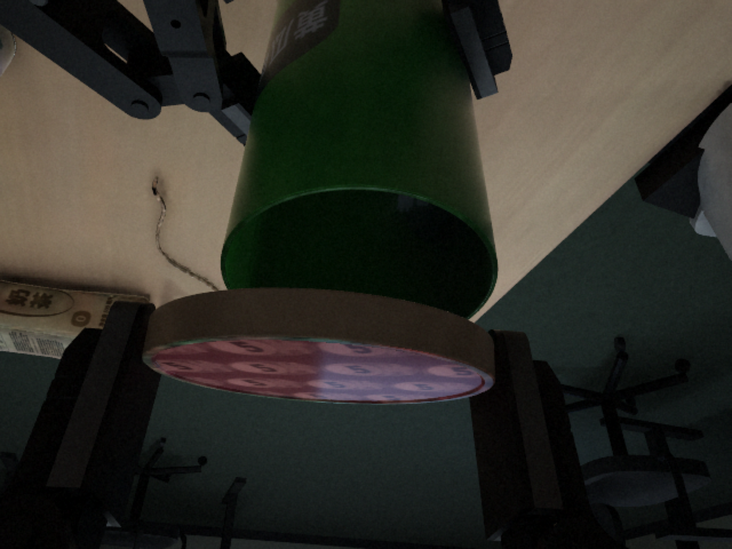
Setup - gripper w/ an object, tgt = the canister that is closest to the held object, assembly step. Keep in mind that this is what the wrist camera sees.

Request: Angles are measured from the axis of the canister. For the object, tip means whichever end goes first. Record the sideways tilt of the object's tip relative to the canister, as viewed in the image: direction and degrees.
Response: Right, 2°

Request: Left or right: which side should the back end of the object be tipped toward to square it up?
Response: Right

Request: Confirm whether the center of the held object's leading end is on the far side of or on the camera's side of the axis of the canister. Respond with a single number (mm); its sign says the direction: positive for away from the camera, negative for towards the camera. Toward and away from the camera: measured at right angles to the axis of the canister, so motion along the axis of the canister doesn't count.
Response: -5.6

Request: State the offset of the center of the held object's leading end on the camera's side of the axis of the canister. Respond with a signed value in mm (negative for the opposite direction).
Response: 5.6

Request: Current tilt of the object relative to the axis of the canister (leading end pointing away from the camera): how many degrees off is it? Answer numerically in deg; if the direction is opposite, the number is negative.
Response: -15
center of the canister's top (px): (359, 285)
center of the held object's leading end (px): (324, 342)
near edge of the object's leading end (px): (318, 288)
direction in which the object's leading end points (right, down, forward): [0.05, -0.93, 0.36]

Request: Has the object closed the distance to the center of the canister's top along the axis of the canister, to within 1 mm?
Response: no
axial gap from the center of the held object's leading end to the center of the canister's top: 19.1 mm
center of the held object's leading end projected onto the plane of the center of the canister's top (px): (328, 270)
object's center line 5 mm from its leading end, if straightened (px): (322, 363)
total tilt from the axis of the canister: 15°
